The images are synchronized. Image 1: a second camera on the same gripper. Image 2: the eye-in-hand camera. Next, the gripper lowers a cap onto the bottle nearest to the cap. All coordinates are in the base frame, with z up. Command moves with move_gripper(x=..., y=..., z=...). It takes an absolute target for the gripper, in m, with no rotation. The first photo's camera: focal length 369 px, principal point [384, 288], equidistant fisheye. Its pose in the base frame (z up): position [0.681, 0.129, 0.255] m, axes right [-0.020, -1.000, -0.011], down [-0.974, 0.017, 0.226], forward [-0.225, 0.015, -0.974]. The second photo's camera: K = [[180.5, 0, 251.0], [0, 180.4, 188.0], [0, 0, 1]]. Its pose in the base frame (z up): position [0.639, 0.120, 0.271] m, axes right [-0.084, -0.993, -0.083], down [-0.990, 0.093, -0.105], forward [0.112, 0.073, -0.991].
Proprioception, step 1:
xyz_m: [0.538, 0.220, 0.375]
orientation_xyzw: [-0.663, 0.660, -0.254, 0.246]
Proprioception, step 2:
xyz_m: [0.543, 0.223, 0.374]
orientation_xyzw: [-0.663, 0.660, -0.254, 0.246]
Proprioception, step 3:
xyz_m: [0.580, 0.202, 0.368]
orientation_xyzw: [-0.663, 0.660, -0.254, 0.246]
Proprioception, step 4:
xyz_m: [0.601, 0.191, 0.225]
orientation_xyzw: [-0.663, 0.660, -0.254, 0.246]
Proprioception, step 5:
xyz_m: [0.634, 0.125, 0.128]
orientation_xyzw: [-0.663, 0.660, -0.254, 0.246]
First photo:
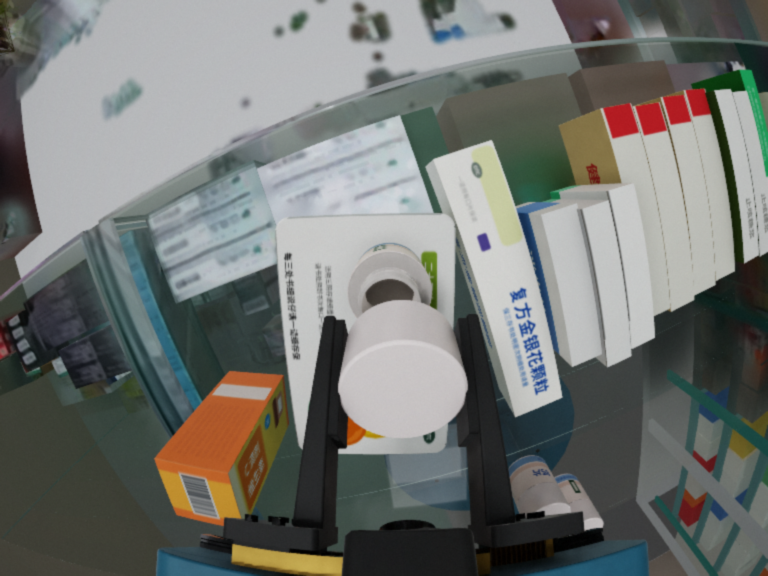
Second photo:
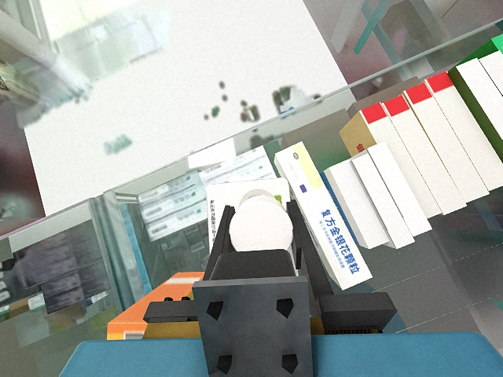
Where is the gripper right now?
[0.634, 0.125, 0.128]
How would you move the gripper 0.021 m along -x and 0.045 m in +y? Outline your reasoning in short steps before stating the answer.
Now at [0.634, 0.125, 0.128]
Move by [-0.021, 0.045, 0.000]
x: 0.634 - 0.021 = 0.613
y: 0.125 + 0.045 = 0.170
z: 0.128 + 0.000 = 0.128
Answer: move_gripper(x=0.613, y=0.170, z=0.128)
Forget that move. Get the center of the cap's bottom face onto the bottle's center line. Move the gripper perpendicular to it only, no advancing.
move_gripper(x=0.644, y=0.129, z=0.128)
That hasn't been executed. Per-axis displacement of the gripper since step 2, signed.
[0.091, -0.098, -0.246]
